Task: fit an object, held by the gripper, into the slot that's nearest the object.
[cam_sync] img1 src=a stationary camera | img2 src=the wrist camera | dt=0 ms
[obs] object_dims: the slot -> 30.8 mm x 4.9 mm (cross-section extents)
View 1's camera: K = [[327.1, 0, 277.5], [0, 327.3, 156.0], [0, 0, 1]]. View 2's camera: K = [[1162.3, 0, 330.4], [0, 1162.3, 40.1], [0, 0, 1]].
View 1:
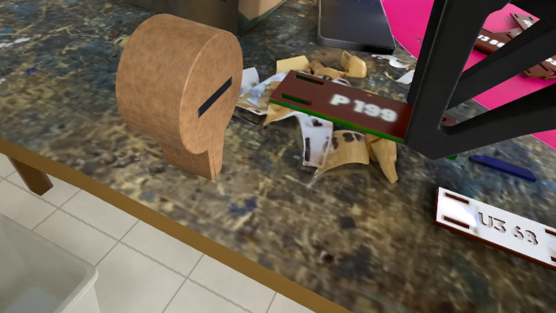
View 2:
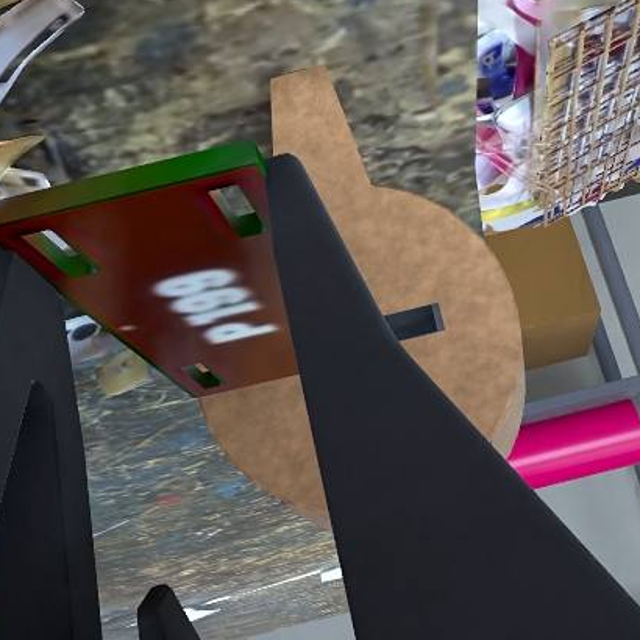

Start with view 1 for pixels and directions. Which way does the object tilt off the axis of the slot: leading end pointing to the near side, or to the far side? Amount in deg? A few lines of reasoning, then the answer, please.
If it were straight, the object would be seen about 76° from end-on
It's seen about 75° from end-on
Its rear end leans 76 - 75 = 1° to the near side, so its leading end points to the far side
Final answer: Far side, 1°
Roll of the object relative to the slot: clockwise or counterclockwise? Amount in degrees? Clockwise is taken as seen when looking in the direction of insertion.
Clockwise, 1°
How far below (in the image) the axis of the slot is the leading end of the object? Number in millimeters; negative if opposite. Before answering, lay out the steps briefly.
Leading end at (280, 84), slot at (216, 95)
Gap along the axis ≈ 29.0 mm
Pushed straight in, it lands at (225, 67)
Its miss has a component of 29.8 px toward the top of the picture
Scale that way ≈ 2.07 px/mm
Offset = 29.8 / 2.07 = 14.4 mm
Final answer: -14.4
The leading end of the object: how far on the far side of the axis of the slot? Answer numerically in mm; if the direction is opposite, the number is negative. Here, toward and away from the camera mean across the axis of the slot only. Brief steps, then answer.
View 1: leading end at (280, 84), slot at (216, 95)
View 2: leading end at (279, 370), slot at (352, 338)
Let g be the gap along the axis, d the offset away from view 1's camera, and s the offset downward in view 1
s ≈ -14.4 mm
In view 1 it looks 26.8 mm out along the axis: 0.91 g + 0.41 d + 0.02 s = 26.8
In view 2 it looks 1.5 mm out along the axis: 0.3 g + 0.76 d + 0.57 s = 1.5
Solving: g = 29.2 mm, d = 1.2 mm
Final answer: 1.2
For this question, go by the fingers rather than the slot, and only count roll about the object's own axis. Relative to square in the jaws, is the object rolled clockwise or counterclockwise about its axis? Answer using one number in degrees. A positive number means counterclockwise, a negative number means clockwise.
-2
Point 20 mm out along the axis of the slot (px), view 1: (253, 108)
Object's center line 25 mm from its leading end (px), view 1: (331, 100)
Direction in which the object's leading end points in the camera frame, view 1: [-0.93, -0.32, 0.20]
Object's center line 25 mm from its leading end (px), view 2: (243, 329)
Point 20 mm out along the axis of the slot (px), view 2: (335, 306)
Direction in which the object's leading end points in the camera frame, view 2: [0.17, 0.47, 0.86]
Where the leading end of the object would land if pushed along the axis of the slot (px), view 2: (313, 409)
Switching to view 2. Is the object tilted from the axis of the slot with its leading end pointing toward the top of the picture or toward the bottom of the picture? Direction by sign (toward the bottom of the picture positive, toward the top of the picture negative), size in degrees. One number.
-1
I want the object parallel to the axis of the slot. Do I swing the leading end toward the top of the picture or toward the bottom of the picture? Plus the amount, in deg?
Down, 1°
